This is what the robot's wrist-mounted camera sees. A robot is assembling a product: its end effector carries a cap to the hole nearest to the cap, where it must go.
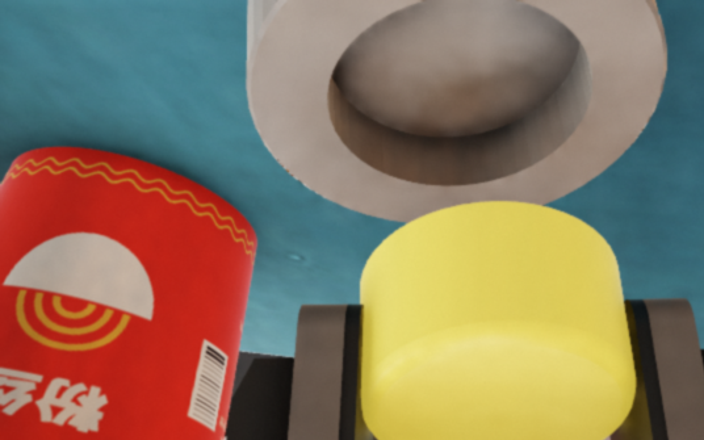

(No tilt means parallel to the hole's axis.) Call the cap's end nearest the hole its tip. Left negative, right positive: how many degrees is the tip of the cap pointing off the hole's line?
3°

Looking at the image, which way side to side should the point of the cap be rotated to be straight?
Left

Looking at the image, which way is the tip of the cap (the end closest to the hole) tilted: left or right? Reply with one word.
right

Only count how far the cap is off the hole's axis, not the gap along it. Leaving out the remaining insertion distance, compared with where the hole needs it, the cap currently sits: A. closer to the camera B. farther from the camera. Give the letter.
A

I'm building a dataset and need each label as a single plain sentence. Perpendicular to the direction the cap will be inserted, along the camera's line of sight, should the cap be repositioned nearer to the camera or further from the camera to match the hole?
It should be repositioned further from the camera.

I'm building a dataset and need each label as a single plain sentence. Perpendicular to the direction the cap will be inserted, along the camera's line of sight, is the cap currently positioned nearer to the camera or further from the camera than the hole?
It is positioned nearer to the camera.

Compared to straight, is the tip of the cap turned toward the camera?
No

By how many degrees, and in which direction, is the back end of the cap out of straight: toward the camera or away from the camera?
5°, toward the camera

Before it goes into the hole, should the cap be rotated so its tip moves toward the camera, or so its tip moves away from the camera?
It should be rotated so its tip moves toward the camera.
